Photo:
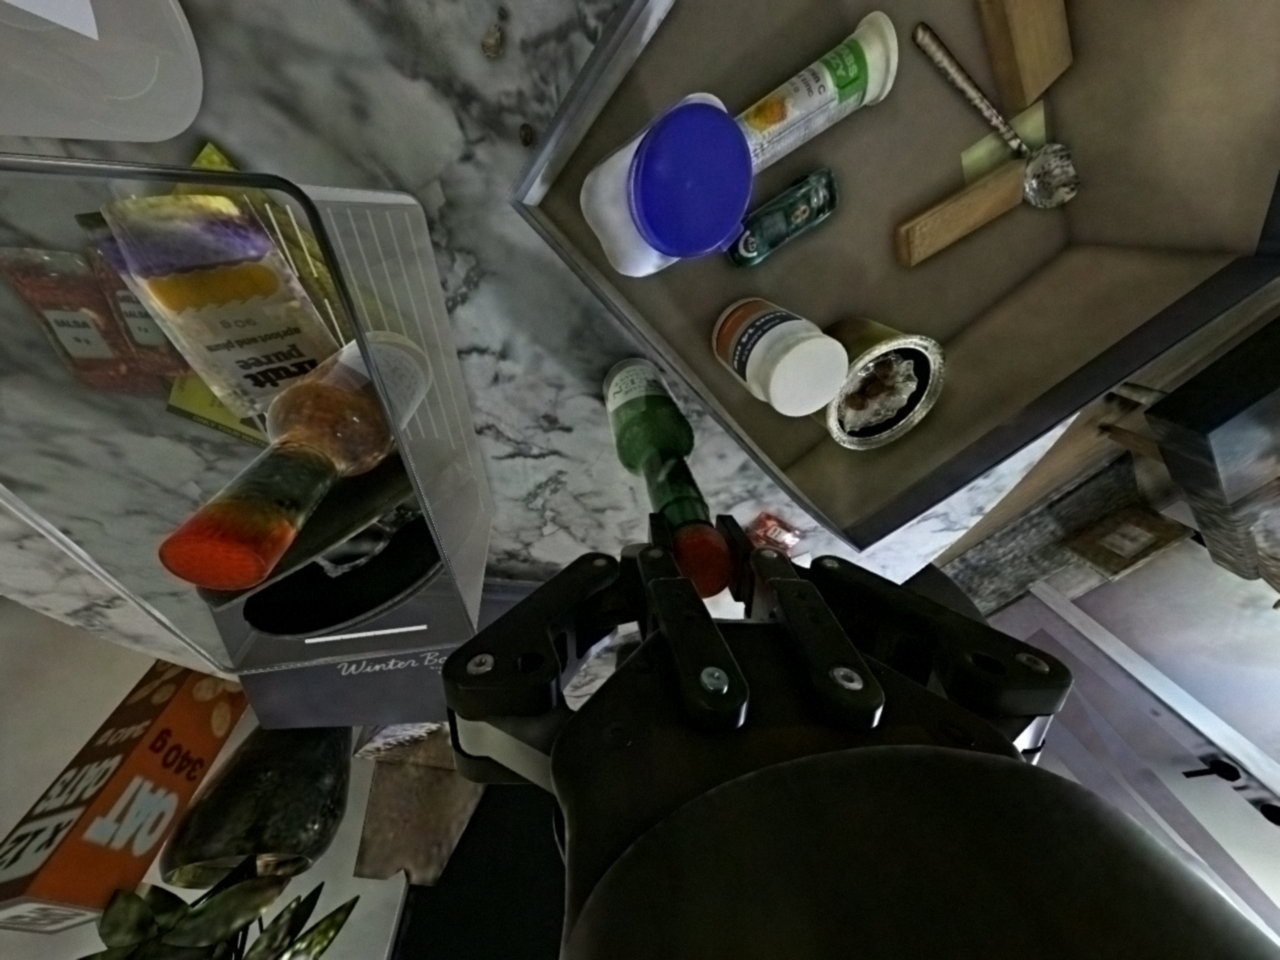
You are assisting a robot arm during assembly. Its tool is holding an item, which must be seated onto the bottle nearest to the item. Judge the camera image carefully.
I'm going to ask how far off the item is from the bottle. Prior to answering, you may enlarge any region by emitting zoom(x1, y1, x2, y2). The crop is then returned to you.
zoom(640, 510, 750, 620)
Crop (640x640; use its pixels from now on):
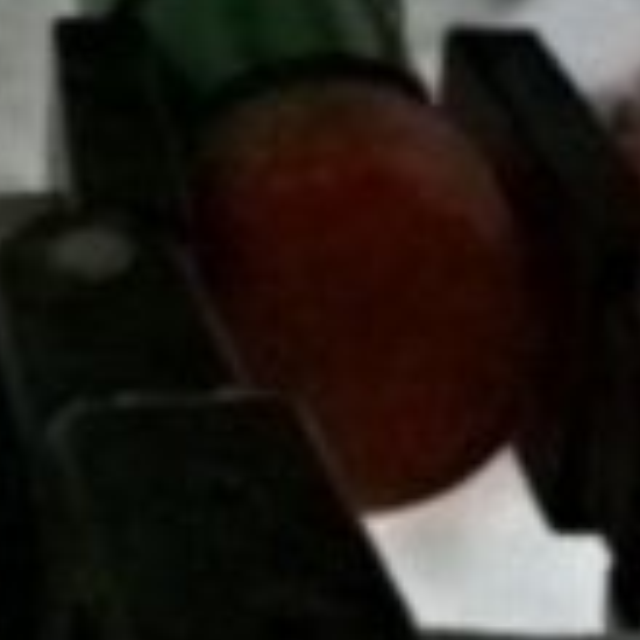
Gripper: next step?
Swing the item's tail end 19 degrees to the far side, pivoting on its leading end. Then guide it straight on.
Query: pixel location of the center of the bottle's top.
[296, 167]
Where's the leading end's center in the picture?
[321, 243]
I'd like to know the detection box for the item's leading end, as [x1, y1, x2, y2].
[142, 77, 498, 400]
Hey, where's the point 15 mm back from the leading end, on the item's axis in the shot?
[363, 355]
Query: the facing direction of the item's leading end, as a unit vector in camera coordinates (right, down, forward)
[-0.04, -0.30, 0.95]
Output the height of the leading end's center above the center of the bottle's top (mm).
8 mm
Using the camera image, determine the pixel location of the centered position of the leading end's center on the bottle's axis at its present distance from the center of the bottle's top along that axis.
[325, 242]
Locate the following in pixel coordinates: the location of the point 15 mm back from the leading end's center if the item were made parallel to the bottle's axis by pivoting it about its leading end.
[384, 409]
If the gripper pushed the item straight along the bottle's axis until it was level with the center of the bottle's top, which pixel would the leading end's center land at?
[293, 168]
